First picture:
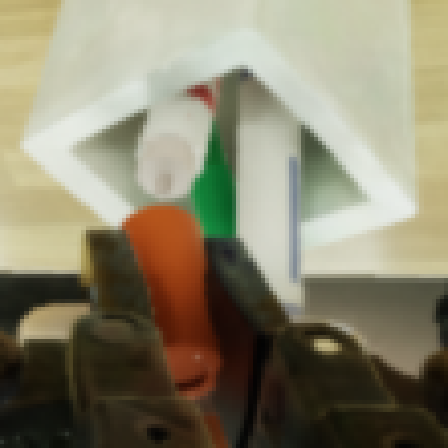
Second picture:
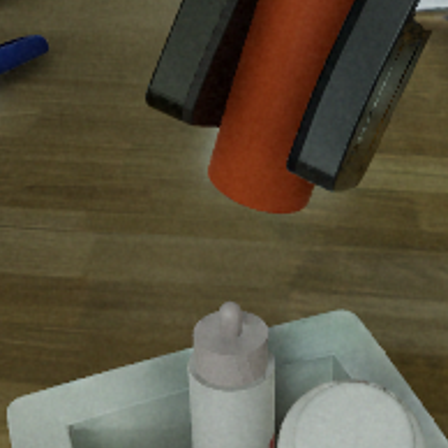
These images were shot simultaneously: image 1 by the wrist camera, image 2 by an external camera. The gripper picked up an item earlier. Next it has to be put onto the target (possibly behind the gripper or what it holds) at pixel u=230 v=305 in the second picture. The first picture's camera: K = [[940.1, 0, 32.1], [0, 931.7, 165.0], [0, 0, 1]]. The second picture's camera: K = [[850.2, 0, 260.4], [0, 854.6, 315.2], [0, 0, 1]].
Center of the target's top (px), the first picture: (160, 196)
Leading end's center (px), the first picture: (158, 235)
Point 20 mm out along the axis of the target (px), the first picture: (147, 275)
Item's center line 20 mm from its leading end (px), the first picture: (172, 314)
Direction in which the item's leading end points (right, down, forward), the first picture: [-0.01, -0.61, 0.79]
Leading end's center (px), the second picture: (258, 185)
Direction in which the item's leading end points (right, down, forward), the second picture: [-0.29, 0.77, 0.57]
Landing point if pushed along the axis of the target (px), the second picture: (258, 271)
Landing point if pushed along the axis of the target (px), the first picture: (170, 168)
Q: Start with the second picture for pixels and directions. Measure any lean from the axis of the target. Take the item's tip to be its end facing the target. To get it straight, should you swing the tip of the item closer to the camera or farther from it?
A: farther
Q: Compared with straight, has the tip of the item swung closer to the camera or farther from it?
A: closer
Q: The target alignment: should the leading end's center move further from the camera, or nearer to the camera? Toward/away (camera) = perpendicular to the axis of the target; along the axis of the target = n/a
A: Nearer
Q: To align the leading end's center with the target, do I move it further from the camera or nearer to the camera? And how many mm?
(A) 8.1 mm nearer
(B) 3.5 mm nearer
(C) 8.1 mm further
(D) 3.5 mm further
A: A
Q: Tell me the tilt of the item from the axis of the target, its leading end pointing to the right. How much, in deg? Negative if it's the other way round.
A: -17
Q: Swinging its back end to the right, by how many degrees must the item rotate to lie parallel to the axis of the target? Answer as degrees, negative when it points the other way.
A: -17
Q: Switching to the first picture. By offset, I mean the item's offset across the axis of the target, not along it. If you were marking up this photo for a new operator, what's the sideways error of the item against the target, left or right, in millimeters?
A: Right, 0.9 mm
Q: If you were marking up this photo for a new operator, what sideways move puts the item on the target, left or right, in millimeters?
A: Left, 0.9 mm
